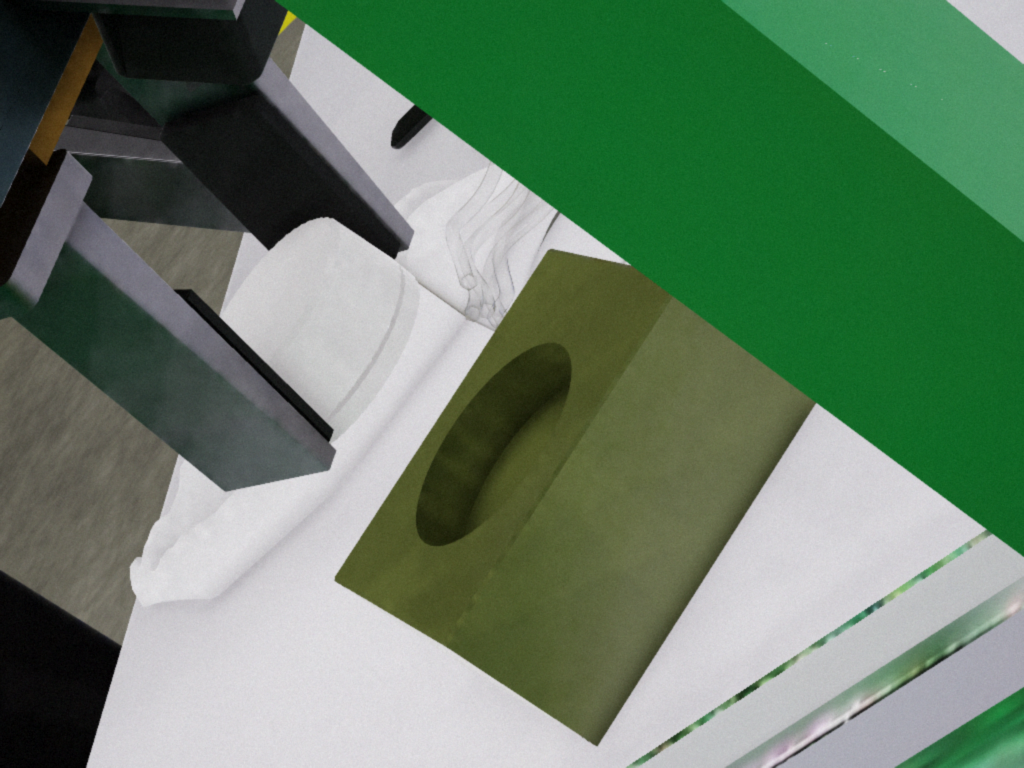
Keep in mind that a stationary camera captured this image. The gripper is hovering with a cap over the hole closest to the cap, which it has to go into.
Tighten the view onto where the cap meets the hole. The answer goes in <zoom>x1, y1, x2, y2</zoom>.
<zoom>160, 200, 610, 650</zoom>
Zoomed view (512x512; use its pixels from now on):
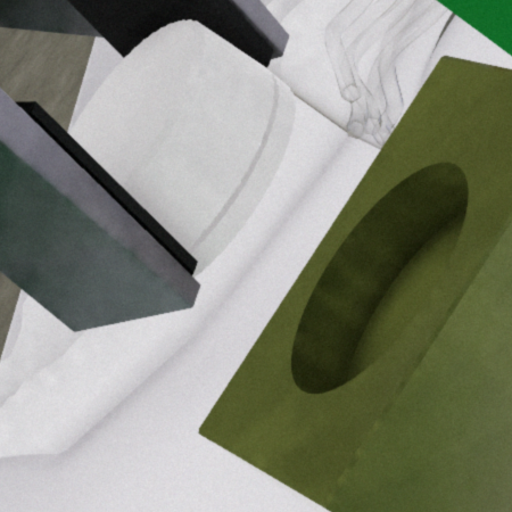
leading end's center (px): x=215, y=188
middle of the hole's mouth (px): x=378, y=277
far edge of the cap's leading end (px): x=180, y=164
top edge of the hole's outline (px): x=456, y=164
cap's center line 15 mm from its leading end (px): x=137, y=135
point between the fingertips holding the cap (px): x=179, y=177
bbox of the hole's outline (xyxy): [291, 162, 468, 394]
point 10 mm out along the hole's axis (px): x=328, y=242
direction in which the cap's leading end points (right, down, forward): [0.75, 0.53, 0.39]
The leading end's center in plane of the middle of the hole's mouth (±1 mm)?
no
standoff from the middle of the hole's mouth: 30.6 mm
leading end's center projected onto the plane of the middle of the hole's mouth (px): x=369, y=295
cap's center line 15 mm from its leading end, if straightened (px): x=137, y=134
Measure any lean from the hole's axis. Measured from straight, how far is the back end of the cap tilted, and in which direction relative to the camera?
2°, toward the camera
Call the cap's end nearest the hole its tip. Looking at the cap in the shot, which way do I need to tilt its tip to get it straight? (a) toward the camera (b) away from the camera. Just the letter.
a
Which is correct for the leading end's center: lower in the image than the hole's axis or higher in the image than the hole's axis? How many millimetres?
lower, 3.2 mm
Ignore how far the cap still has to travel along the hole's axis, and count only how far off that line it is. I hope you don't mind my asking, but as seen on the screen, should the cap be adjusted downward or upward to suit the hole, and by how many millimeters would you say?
Upward, 3.2 mm
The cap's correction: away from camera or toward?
Away from the camera.
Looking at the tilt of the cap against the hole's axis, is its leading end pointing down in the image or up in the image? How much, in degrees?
0°
